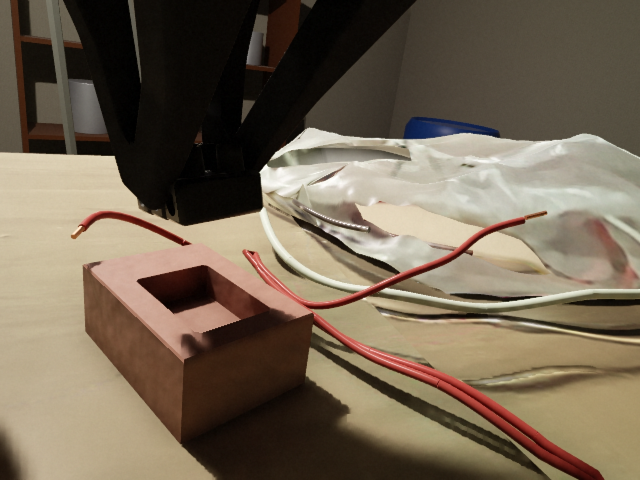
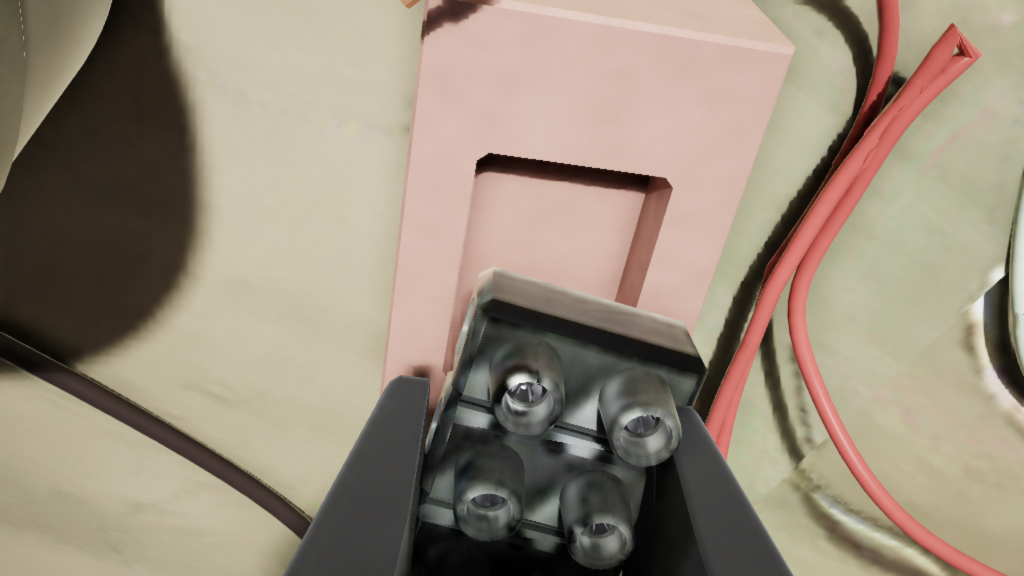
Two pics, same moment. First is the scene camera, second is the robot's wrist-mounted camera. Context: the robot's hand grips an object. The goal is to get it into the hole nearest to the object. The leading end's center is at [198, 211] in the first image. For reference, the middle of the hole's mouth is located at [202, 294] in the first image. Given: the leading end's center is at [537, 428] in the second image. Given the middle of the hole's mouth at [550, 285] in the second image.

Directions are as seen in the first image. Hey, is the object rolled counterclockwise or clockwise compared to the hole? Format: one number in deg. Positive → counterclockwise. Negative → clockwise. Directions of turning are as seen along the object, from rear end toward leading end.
-8

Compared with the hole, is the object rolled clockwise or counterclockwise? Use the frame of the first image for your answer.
Clockwise

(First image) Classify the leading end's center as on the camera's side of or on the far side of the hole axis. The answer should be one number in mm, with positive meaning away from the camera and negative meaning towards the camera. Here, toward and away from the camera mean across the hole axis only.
-2.6

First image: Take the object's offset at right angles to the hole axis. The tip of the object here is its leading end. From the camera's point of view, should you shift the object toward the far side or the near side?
The far side

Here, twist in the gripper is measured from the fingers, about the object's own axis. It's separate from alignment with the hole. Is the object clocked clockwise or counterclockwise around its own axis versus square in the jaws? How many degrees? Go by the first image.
10° clockwise

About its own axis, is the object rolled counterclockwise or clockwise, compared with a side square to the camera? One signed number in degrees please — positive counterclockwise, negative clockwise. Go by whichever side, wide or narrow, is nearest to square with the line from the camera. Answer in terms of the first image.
22

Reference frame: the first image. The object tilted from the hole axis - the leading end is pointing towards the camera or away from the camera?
Towards

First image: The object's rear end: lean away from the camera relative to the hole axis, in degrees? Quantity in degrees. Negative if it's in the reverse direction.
9
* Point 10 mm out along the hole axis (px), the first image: [203, 261]
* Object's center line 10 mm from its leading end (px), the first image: [193, 172]
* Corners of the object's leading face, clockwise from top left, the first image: [138, 212], [211, 199], [266, 211], [181, 228]
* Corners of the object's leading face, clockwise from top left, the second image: [482, 259], [691, 320], [585, 573], [397, 526]
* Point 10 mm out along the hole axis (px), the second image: [556, 334]
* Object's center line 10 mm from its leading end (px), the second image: [542, 484]
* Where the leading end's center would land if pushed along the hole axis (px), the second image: [525, 290]
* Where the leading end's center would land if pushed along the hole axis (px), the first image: [194, 298]

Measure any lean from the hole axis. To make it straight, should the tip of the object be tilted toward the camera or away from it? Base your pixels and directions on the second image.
The tip should be tilted 13° toward the camera.

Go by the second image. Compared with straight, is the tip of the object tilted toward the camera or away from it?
The tip is tilted 13° away from the camera.

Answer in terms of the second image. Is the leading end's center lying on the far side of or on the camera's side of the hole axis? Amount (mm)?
0.3 mm to the far side
